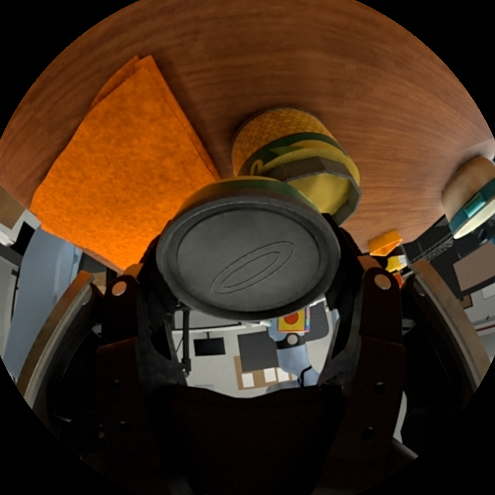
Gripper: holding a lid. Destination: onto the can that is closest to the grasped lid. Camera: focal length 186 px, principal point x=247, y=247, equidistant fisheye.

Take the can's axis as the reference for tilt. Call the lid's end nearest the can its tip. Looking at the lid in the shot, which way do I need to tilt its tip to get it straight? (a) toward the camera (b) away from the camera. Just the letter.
a

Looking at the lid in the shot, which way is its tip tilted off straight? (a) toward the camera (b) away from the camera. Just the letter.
b

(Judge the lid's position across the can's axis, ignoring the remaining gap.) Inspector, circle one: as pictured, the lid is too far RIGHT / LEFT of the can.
Left

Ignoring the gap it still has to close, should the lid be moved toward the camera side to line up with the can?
No

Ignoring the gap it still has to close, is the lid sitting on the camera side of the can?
Yes

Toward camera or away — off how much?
9.8 mm toward the camera.
